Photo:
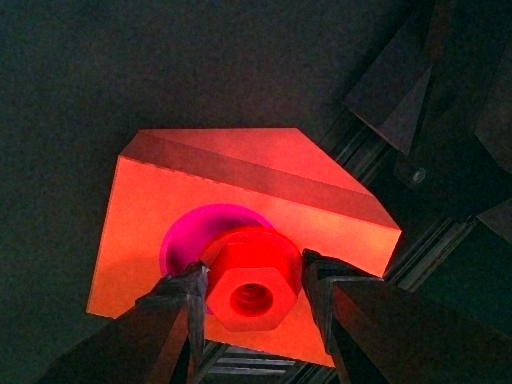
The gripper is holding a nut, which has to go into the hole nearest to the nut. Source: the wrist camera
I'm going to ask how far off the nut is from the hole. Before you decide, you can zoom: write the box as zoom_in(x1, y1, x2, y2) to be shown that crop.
zoom_in(90, 94, 380, 384)
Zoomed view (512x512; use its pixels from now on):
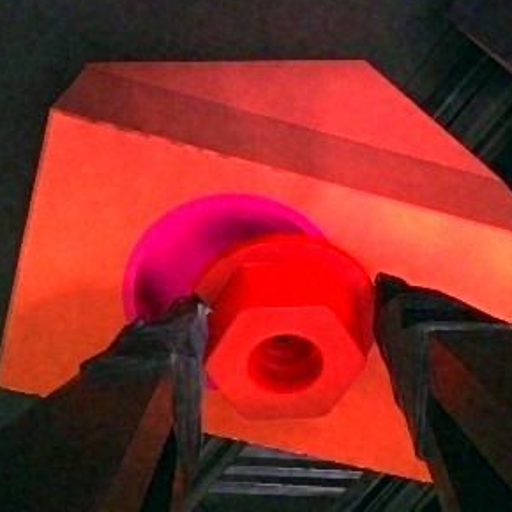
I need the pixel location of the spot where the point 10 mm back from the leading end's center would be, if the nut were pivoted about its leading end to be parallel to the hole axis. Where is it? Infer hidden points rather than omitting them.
[283, 343]
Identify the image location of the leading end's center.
[281, 313]
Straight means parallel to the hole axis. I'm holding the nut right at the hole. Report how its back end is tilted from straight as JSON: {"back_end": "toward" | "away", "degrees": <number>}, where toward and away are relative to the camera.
{"back_end": "away", "degrees": 9}
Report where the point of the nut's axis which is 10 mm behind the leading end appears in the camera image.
[284, 350]
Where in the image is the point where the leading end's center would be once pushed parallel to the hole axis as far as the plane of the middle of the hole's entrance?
[280, 283]
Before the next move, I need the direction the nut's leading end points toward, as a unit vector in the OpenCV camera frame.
[-0.05, -0.48, 0.88]
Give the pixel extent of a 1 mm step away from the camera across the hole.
4.7
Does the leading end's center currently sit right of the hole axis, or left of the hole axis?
Right
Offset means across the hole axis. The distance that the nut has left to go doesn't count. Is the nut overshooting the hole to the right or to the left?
right
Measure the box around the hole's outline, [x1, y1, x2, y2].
[133, 204, 333, 381]
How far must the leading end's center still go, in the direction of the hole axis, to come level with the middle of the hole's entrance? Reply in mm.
11.4 mm
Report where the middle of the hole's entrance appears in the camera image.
[233, 296]
